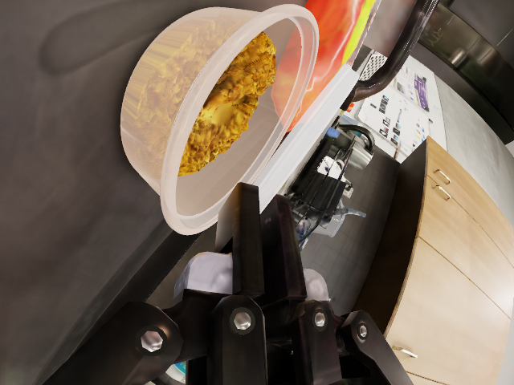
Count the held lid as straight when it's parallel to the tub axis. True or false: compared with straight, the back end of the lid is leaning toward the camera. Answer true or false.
false
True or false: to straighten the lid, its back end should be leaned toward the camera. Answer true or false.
true
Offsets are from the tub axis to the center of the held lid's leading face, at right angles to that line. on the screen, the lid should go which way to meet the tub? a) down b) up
b
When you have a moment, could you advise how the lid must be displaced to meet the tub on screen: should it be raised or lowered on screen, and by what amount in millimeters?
Raised, 1.7 mm
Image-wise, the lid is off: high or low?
Low
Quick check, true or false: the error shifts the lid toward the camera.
False
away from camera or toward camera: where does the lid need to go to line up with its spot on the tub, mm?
toward camera, 27.4 mm
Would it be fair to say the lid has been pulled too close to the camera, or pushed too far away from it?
pushed
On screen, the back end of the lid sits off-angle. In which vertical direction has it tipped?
Down
